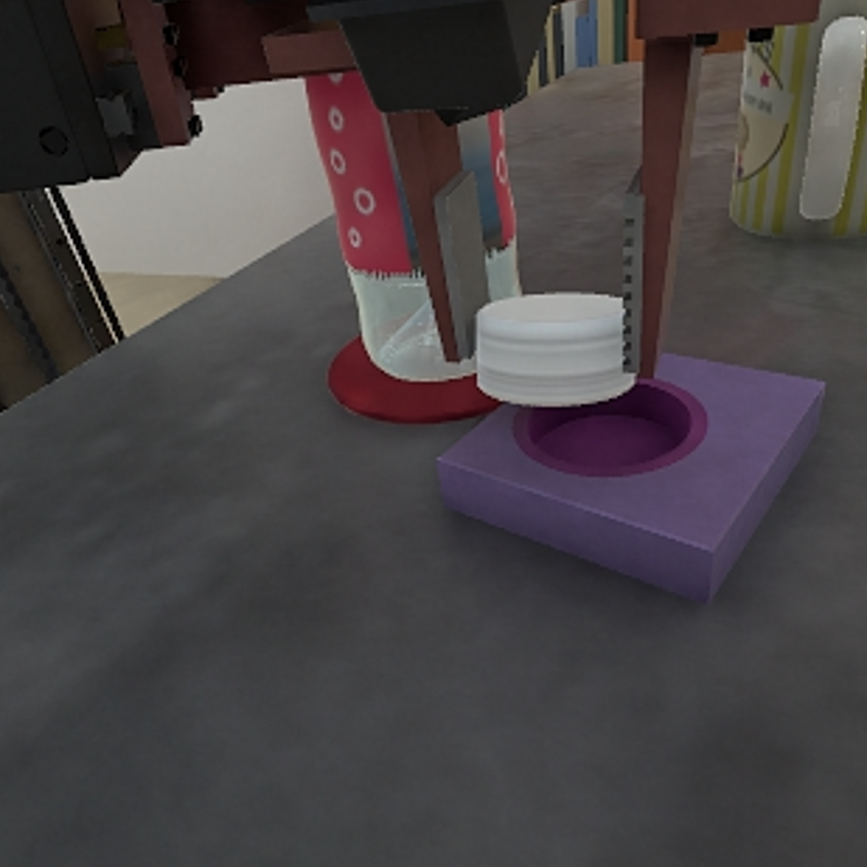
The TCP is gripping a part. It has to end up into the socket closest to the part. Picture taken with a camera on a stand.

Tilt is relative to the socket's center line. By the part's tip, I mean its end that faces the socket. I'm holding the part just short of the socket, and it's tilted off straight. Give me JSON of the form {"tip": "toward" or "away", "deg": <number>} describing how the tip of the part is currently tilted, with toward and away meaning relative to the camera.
{"tip": "toward", "deg": 12.4}

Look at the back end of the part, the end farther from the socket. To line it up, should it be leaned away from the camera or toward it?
Toward it

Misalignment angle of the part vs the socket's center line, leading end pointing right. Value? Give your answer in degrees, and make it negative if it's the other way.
-3.1

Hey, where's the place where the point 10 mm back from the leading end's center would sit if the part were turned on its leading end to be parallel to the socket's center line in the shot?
[552, 346]

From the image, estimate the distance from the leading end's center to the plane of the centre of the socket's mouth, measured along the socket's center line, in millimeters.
12.1

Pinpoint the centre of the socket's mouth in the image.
[607, 420]

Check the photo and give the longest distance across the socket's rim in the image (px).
165

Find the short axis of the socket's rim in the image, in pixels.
86

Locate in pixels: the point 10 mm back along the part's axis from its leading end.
[555, 343]

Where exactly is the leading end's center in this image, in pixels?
[555, 382]

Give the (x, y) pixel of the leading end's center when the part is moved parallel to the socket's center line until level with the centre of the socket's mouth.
[557, 422]

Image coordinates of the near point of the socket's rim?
[611, 467]

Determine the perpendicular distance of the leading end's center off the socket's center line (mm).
13.0
